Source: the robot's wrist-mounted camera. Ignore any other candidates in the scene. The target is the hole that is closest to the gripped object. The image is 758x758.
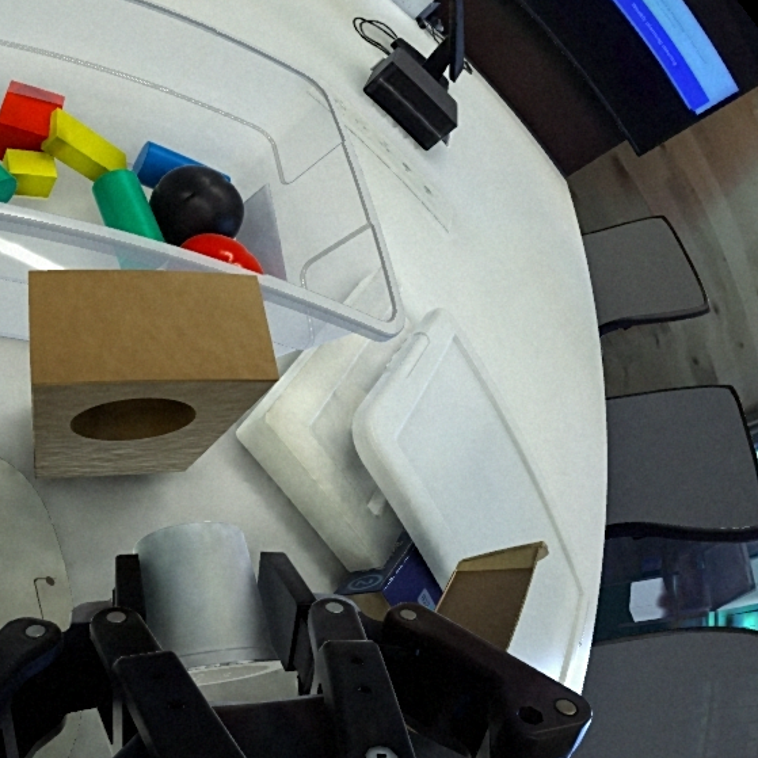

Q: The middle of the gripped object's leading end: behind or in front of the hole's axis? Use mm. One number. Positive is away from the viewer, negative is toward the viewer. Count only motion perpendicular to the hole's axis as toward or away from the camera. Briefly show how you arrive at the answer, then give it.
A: Leading end at (188, 542), hole at (133, 421)
Gap along the axis ≈ 41.9 mm
Pushed straight in, it lands at (174, 421)
Its miss has a component of 4.8 px away from the viewer
Scale that way ≈ 0.93 px/mm
Offset = 4.8 / 0.93 = 5.2 mm
Answer: +5.2
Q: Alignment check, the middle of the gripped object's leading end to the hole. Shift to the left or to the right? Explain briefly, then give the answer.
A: Leading end at (188, 542), hole at (133, 421)
Gap along the axis ≈ 41.9 mm
Pushed straight in, it lands at (174, 421)
Its miss has a component of 40.8 px to the right
Scale that way ≈ 2.93 px/mm
Offset = 40.8 / 2.93 = 13.9 mm
Answer: Left
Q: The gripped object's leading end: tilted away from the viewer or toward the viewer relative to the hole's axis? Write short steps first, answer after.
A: If it were straight, the gripped object would be seen about 85° from end-on
It's seen about 70° from end-on
Its rear end leans 85 - 70 = 15° toward the viewer, so its leading end points away from the viewer
Answer: Away
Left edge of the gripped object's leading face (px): (132, 550)
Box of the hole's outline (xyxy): [69, 398, 196, 440]
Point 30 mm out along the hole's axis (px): (141, 509)
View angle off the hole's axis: 71 degrees
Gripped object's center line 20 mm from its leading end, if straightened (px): (194, 603)
